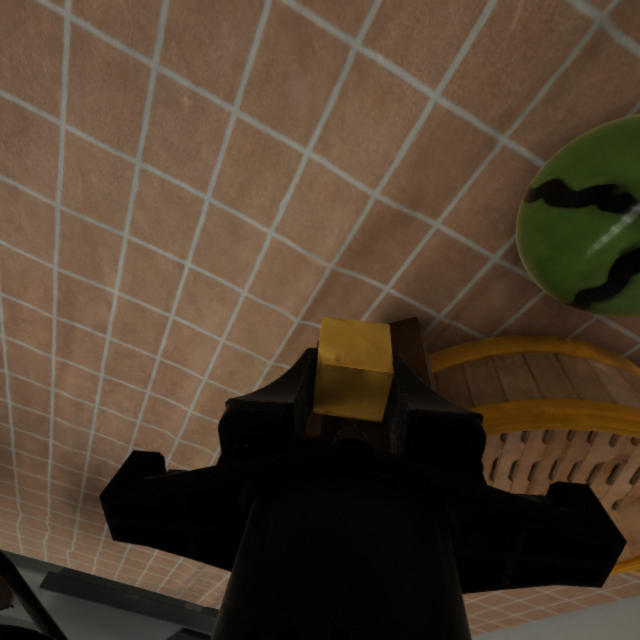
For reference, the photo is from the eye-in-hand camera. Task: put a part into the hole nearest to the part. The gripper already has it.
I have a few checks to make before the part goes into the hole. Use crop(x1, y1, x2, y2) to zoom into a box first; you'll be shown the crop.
crop(280, 320, 440, 480)
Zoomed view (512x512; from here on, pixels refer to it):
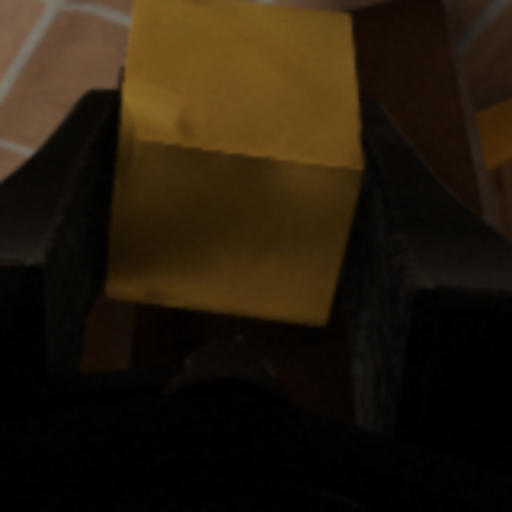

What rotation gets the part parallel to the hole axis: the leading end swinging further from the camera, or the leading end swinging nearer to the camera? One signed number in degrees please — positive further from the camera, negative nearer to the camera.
-10

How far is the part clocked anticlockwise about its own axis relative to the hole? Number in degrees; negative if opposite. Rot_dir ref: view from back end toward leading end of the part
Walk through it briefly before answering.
Across its leading end, its midline runs from [116, 217] to [322, 240]
Matched to the hole, that would run from [116, 217] to [322, 240]
So it's rolled about 0°
So: 0

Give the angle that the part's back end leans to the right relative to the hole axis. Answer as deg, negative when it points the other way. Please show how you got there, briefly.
Leading end at [219, 229]
30 mm back along its center line: [241, 94]
If it were straight, that would be at [154, 99]
The difference has a component of 80.2 px to the right
At about 6.67 px/mm, that's 80.2 / 6.67 = 12.0 mm
Its back end leans asin(12.0 / 30) = 24° that way, so its leading end points to the left
So: 24

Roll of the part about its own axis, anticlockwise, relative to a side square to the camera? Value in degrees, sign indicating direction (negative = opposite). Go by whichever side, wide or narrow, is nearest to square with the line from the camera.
6

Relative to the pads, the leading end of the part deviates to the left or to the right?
Left

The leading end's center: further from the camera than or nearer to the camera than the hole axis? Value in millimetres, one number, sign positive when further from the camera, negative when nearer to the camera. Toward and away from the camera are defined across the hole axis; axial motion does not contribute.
-0.3

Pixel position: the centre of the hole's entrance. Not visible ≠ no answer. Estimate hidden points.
[238, 264]

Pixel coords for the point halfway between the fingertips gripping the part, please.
[227, 159]

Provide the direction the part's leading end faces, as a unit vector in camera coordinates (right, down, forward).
[-0.07, 0.79, 0.61]

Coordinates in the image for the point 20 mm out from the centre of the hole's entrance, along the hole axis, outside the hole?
[198, 184]

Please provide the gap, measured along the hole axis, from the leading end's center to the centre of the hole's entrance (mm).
9.4 mm

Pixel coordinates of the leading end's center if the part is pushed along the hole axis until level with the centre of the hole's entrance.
[237, 265]

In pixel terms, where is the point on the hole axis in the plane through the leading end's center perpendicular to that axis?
[219, 227]
